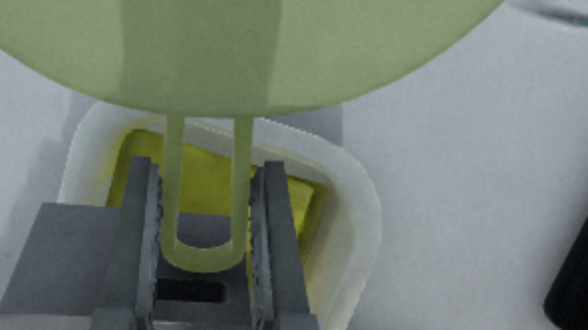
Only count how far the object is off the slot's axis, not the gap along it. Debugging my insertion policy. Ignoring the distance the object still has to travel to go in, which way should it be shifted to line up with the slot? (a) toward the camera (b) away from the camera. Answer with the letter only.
a

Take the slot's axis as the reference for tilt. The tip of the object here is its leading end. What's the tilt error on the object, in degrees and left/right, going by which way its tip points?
4° right

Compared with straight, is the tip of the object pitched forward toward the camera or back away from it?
The tip is pitched back away from the camera.

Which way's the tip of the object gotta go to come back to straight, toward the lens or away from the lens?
Toward

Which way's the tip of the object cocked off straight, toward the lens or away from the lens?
Away

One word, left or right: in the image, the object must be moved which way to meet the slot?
left

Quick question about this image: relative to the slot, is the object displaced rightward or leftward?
It's displaced rightward.
